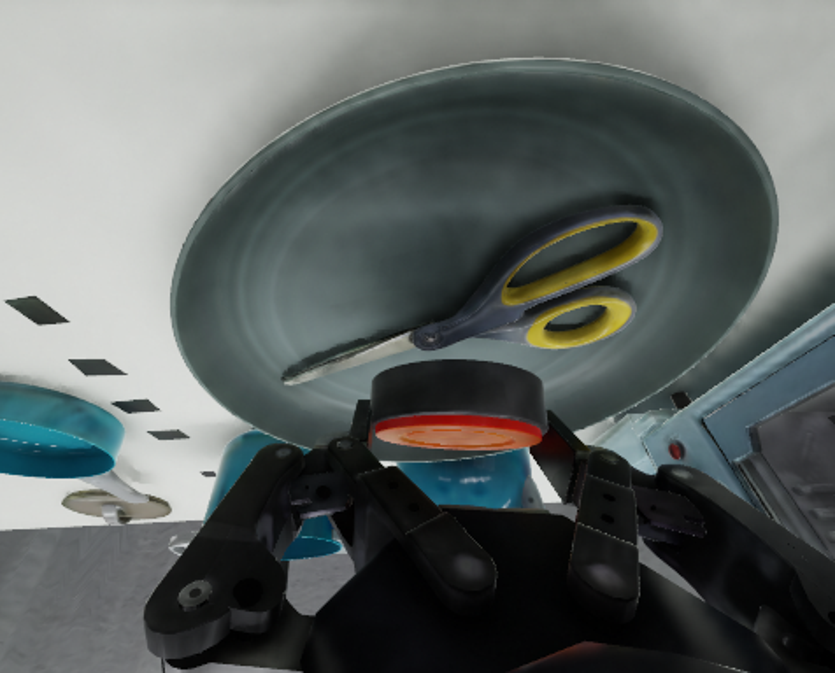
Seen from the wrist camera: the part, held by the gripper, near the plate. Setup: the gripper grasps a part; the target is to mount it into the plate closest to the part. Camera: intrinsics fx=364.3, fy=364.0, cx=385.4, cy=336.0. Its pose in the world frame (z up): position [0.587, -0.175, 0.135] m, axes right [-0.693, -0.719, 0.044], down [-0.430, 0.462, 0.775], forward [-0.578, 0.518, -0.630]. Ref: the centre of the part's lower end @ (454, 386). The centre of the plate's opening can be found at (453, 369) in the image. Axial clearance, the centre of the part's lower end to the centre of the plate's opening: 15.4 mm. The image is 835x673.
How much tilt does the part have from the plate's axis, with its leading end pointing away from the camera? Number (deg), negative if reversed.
-14
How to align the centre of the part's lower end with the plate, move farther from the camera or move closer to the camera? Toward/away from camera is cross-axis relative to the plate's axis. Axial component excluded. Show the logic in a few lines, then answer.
Leading end at (454, 386), plate at (453, 369)
Gap along the axis ≈ 15.4 mm
Pushed straight in, it lands at (449, 358)
Its miss has a component of 12.4 px closer to the camera
Scale that way ≈ 1.16 px/mm
Offset = 12.4 / 1.16 = 10.7 mm
So: farther
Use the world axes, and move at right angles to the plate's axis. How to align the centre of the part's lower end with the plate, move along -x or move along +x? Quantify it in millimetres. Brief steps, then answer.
Move right ≈ 1.2 mm, along [-0.50, -0.87, 0.00]
Move farther from the camera ≈ 10.7 mm, along [-0.87, 0.50, 0.00]
x: 1.2 × -0.5 + 10.7 × -0.87 = -9.9 mm
So: -x, 9.9 mm
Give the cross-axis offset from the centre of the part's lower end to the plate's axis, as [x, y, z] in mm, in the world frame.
[-9.9, 4.3, 0.0]
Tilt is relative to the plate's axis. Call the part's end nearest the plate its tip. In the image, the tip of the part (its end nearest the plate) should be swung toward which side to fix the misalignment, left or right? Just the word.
left
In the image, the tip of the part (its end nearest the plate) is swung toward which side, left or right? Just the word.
right
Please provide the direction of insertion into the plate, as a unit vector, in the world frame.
[0.00, 0.00, -1.00]
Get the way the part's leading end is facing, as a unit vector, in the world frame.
[0.13, -0.26, -0.96]
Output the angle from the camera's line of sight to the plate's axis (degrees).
57 degrees
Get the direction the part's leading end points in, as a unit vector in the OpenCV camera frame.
[0.06, -0.92, 0.39]
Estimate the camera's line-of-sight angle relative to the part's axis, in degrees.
74 degrees
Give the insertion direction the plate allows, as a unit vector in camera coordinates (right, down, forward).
[-0.04, -0.78, 0.63]
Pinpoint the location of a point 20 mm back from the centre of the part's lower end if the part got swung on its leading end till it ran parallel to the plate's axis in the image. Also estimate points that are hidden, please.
(462, 428)
